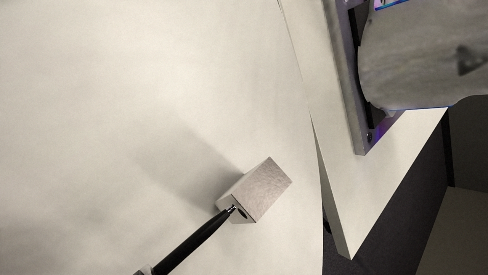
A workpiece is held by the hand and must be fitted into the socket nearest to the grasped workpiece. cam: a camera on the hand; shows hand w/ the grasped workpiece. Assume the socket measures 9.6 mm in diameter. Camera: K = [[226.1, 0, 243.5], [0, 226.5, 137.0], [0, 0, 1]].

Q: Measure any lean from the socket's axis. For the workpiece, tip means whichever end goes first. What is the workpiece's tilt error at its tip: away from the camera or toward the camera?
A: The tip is off by 5° toward the camera.
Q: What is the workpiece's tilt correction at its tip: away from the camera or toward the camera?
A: The tip needs 5° away from the camera.
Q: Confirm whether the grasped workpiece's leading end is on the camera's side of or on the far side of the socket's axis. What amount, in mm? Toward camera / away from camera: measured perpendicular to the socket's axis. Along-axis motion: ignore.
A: Hard to tell from this view: probably between 6.0 mm to the camera's side and 6.0 mm to the far side. A closer look or another angle would help.
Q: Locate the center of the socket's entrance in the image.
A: (242, 213)
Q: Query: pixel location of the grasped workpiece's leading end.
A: (234, 206)
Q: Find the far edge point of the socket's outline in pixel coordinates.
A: (241, 214)
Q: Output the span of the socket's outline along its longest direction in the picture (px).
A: 14 px
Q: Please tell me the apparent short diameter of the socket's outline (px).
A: 3 px
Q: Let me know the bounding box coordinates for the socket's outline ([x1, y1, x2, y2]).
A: [237, 208, 247, 218]
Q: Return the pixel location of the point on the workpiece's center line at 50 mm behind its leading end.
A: (170, 262)
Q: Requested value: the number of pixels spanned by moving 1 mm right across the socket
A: 1.5
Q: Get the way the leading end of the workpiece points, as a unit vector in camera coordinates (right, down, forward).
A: [0.75, -0.55, 0.37]
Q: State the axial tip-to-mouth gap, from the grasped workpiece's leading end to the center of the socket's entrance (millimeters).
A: 1.5 mm
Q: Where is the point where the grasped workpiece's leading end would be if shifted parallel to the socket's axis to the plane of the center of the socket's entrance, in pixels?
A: (236, 204)
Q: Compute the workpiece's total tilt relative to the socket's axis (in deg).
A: 6°
